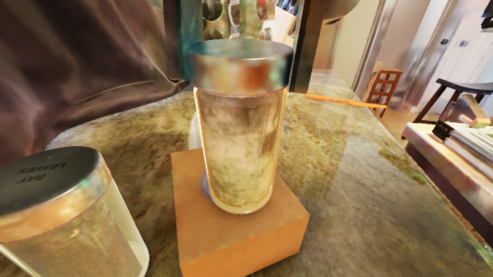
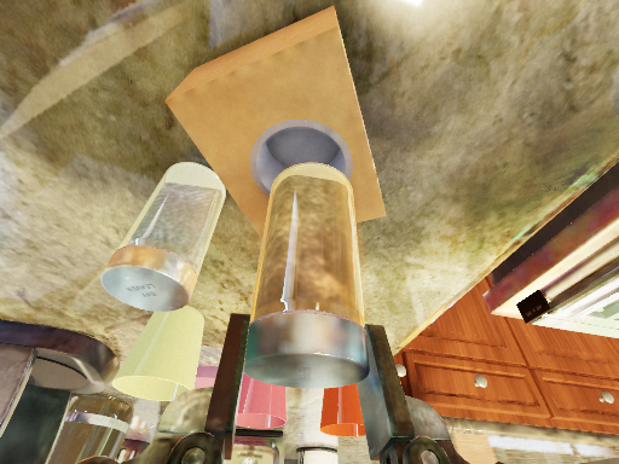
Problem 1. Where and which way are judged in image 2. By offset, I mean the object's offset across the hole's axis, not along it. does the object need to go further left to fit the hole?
yes
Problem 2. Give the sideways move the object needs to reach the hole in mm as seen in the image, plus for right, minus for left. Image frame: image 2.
-6 mm
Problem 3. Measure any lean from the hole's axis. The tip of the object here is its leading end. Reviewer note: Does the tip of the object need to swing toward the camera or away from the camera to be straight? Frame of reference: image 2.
The tip needs to swing 5° away from the camera.
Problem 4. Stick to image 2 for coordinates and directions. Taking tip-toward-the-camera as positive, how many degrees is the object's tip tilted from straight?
5 degrees
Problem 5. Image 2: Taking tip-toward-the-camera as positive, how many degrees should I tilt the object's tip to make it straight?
-5 degrees
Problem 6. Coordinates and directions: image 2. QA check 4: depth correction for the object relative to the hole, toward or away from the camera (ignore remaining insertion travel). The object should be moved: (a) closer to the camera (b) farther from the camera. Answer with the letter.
a
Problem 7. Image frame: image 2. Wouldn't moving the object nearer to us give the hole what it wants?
Yes
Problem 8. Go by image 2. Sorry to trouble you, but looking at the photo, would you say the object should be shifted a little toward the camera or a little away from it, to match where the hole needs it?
toward
